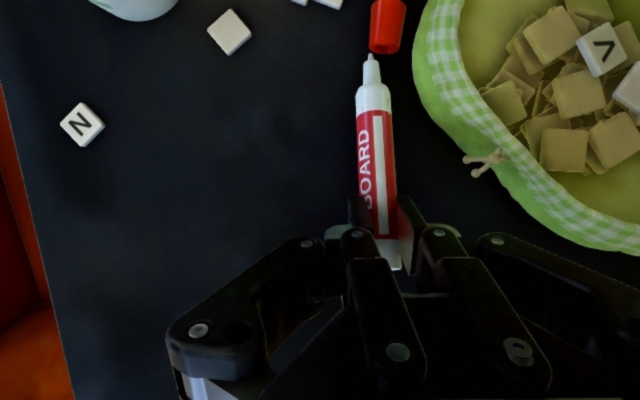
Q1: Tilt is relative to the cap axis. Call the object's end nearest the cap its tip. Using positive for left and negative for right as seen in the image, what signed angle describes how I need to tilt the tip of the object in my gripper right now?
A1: -9°
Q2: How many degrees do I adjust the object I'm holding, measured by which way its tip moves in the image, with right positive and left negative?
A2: 9°
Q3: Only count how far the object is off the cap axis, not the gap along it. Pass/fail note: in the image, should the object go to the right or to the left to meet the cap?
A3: To the right
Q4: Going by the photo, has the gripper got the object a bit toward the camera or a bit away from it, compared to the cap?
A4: A bit toward the camera, 3.5 mm.
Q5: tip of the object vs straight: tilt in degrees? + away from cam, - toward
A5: +16°
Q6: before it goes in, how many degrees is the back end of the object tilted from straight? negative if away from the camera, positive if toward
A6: +16°
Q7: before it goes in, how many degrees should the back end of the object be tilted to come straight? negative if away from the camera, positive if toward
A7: -16°
